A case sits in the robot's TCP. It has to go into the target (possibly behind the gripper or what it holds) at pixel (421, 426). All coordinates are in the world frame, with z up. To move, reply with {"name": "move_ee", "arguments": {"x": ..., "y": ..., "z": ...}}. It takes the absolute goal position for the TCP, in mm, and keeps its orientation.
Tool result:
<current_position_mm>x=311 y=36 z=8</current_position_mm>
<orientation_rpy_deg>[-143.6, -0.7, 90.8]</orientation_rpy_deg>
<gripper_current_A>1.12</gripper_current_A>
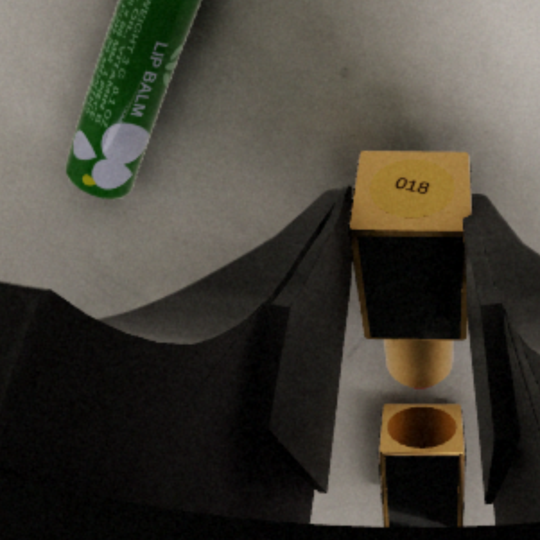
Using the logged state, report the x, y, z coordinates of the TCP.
x=311 y=36 z=8

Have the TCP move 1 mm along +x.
{"name": "move_ee", "arguments": {"x": 312, "y": 36, "z": 8}}
